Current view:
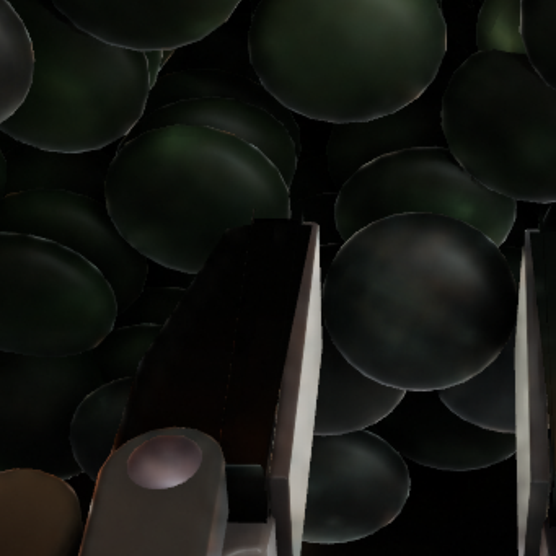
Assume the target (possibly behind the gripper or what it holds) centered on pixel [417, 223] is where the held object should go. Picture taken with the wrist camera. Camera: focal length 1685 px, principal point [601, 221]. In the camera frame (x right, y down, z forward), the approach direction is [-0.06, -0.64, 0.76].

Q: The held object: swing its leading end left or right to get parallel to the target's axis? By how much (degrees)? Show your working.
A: Leading end at [420, 295]
10 mm back along its center line: [418, 337]
If it were straight, that would be at [419, 359]
The difference has a component of 1.5 px left
At about 9.64 px/mm, that's 1.5 / 9.64 = 0.2 mm
Its tail end leans asin(0.2 / 10) = 1° that way, so its leading end points right
Answer: 1° left
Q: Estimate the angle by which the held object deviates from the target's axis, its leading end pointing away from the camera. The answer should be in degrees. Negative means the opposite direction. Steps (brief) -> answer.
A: If it were straight, the held object would be seen about 43° from end-on
It's seen about 26° from end-on
Its tail end leans 43 - 26 = 17° towards the camera, so its leading end points away from the camera
Answer: 17
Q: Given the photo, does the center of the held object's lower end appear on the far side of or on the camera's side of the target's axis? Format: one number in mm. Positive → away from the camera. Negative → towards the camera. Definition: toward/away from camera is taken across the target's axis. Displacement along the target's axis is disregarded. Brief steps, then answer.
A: Leading end at [420, 295], target at [417, 223]
Gap along the axis ≈ 9.8 mm
Pushed straight on, it lands at [422, 237]
Its miss has a component of 13.3 px away from the camera
Scale that way ≈ 6.72 px/mm
Offset = 13.3 / 6.72 = 2.0 mm
Answer: 2.0
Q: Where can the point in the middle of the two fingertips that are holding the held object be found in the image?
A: [421, 264]
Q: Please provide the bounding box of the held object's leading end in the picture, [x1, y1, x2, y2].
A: [324, 207, 516, 379]
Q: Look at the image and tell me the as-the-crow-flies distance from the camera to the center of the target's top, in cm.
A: 19.2 cm
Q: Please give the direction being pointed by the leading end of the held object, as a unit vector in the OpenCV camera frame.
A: [-0.07, -0.40, 0.91]
